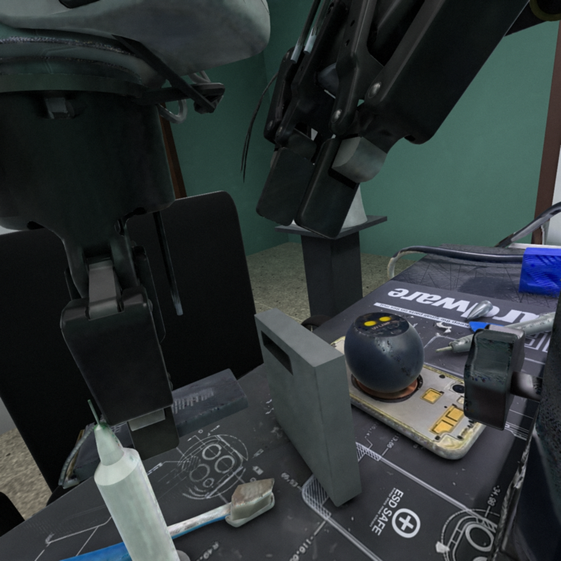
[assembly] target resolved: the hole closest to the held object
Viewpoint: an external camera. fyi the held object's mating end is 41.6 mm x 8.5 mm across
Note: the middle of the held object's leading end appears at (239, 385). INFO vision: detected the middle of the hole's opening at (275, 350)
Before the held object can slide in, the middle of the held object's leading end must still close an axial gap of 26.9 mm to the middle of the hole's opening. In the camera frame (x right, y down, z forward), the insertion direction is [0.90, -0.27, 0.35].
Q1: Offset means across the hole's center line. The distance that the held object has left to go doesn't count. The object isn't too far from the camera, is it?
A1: Yes, it is.
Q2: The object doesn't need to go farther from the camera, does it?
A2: No, it doesn't.
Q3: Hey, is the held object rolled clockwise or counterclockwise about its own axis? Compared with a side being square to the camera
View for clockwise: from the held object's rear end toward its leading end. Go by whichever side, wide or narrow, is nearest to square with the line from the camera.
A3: Clockwise
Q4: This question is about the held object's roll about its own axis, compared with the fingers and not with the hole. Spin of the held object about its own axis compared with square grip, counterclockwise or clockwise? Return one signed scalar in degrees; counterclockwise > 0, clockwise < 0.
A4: +5.4
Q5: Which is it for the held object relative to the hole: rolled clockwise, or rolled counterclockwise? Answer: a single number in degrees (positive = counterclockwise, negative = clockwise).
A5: +1.9
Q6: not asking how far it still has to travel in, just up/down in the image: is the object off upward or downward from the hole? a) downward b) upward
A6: a
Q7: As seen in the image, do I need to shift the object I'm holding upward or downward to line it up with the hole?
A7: upward
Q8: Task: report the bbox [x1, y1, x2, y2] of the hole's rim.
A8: [261, 330, 291, 373]
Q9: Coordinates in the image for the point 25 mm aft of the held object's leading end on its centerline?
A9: (202, 400)
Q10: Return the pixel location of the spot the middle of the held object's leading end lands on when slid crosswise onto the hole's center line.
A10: (236, 364)
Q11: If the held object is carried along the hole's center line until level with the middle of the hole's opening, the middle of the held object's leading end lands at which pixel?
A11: (276, 370)
